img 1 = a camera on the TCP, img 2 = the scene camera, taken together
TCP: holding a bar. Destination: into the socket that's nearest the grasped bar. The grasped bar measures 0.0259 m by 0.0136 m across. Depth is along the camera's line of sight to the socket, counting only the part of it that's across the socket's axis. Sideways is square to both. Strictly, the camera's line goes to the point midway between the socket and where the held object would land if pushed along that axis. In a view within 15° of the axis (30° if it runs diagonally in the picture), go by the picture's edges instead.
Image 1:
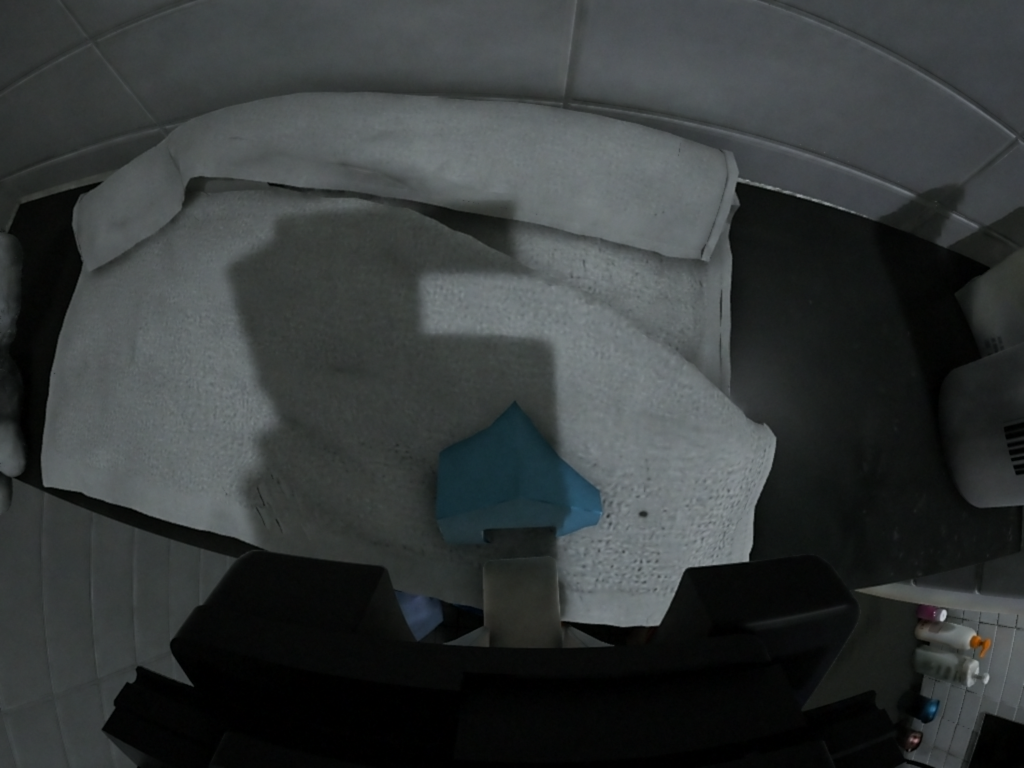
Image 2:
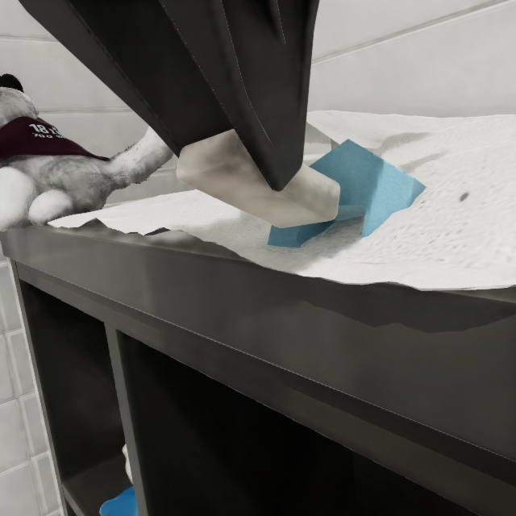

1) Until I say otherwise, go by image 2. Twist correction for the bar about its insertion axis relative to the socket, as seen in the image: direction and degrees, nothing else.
clockwise 7°
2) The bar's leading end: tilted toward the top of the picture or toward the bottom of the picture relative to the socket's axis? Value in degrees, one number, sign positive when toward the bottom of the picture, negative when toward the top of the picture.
0
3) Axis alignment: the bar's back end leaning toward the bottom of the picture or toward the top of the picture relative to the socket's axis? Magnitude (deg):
0 deg
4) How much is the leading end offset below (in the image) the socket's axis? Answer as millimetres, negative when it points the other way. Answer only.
-3.1
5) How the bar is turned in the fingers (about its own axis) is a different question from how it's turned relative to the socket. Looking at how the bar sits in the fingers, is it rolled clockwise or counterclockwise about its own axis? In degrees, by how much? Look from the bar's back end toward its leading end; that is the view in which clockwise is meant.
counterclockwise, 7 deg
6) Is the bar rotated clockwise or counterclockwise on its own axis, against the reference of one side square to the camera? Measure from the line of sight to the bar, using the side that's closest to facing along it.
counterclockwise
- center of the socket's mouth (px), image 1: (519, 535)
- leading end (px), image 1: (520, 561)
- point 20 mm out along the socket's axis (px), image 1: (521, 586)
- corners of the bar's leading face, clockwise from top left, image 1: (483, 558), (553, 553), (555, 563), (489, 568)
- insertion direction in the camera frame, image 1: [-0.03, -0.77, 0.64]
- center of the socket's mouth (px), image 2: (329, 226)
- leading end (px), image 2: (311, 207)
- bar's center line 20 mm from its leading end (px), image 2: (271, 187)
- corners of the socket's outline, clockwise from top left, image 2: (303, 206), (367, 204), (358, 250), (294, 246)
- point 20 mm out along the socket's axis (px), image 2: (293, 209)
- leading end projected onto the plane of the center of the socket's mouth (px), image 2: (331, 217)
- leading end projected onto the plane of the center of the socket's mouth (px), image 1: (519, 532)
